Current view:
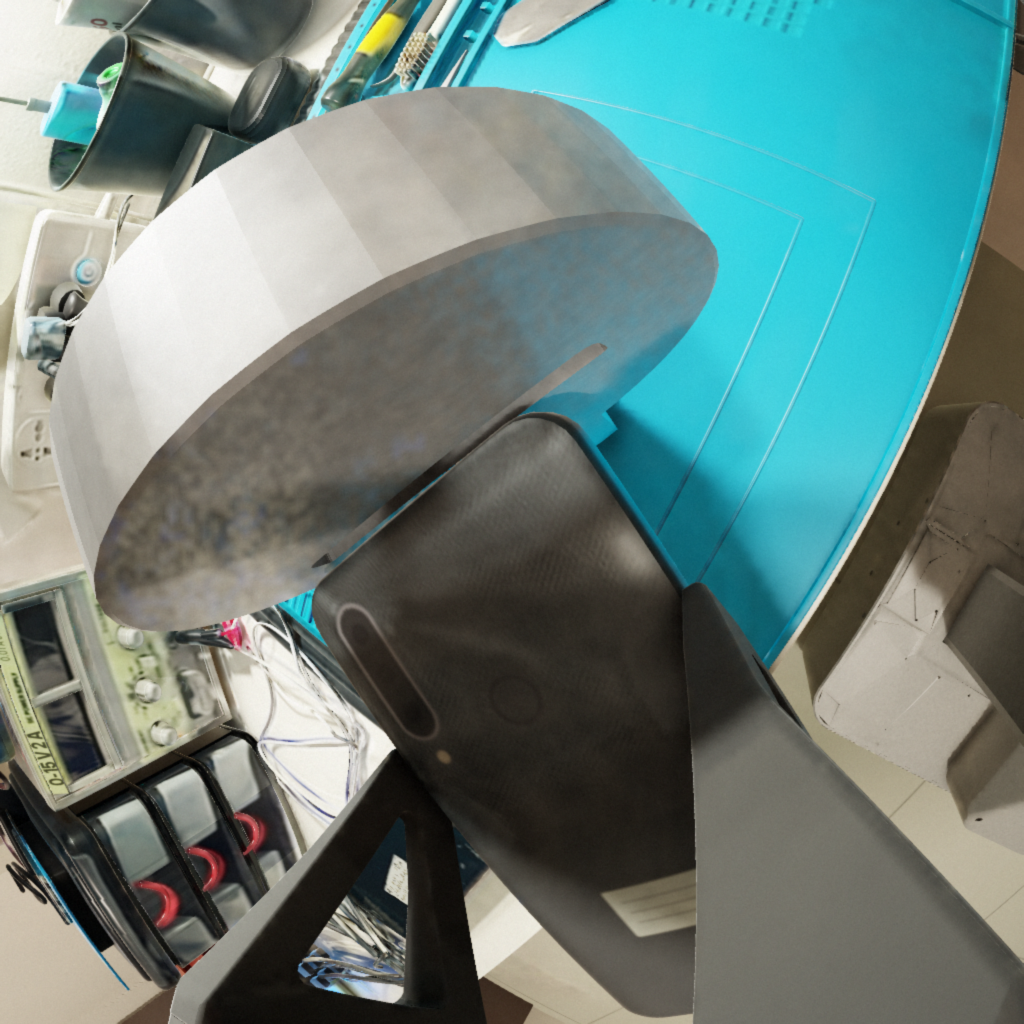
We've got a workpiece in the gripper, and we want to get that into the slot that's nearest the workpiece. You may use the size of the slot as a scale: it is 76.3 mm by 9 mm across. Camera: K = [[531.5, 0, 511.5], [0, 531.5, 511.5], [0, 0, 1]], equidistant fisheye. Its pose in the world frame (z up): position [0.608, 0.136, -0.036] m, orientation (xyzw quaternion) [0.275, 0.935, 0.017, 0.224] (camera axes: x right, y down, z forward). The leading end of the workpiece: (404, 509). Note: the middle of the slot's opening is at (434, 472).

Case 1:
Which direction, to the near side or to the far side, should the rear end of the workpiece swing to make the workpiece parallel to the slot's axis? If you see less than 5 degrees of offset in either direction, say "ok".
ok
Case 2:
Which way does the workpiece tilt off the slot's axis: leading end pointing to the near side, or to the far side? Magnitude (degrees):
0 degrees
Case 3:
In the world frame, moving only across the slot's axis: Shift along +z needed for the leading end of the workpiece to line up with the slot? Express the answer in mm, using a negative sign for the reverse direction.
2
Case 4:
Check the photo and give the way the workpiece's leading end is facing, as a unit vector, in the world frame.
[0.03, -1.00, 0.02]
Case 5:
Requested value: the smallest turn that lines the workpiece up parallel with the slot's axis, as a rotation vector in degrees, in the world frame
[1, 0, -2]
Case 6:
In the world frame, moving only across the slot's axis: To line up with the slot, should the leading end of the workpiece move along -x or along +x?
-x
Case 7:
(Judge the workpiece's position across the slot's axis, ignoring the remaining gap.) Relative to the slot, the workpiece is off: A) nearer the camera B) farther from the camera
B
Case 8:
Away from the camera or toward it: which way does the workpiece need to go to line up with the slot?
toward
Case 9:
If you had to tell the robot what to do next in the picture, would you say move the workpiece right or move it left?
I'd say move it right.
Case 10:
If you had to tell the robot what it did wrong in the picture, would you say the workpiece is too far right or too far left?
I'd say it's too far left.
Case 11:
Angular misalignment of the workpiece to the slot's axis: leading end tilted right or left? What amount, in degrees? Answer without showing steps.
left, 2 degrees
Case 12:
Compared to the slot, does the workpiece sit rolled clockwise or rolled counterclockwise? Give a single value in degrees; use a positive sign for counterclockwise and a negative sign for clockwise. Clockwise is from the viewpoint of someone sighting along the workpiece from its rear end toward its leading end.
0
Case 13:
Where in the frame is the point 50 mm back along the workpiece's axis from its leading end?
(545, 720)
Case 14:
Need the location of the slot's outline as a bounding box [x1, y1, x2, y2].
[305, 339, 609, 570]
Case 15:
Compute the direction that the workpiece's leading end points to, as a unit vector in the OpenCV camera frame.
[-0.55, -0.83, 0.09]
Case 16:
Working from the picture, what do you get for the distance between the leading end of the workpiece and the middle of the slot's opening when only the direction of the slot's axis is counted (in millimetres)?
2 mm
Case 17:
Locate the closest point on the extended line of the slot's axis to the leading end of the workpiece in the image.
(438, 479)
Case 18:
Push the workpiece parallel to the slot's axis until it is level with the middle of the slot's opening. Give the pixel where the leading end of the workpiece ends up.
(400, 502)
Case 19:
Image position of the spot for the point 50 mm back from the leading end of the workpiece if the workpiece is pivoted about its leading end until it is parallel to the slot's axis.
(537, 725)
